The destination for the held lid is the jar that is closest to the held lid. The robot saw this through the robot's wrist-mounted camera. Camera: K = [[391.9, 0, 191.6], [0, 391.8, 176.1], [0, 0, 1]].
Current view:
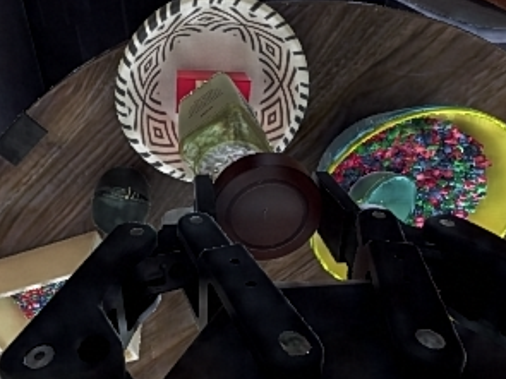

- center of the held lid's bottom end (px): (261, 200)
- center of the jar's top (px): (233, 176)
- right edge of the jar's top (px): (270, 164)
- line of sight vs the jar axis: 29.4 deg
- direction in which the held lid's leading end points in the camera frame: [-0.03, -0.47, 0.88]
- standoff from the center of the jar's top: 31.3 mm
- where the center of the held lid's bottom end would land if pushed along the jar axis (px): (249, 166)
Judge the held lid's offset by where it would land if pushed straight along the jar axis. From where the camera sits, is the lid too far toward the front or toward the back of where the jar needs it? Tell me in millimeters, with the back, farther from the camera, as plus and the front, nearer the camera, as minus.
-2.4 mm
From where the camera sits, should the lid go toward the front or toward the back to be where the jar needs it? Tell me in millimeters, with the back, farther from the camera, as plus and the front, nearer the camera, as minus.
+2.4 mm
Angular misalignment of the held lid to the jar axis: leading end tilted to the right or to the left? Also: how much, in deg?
right, 0.1 deg
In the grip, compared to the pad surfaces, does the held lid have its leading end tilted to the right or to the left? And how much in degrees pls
left, 0.1 deg
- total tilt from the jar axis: 0.3 deg
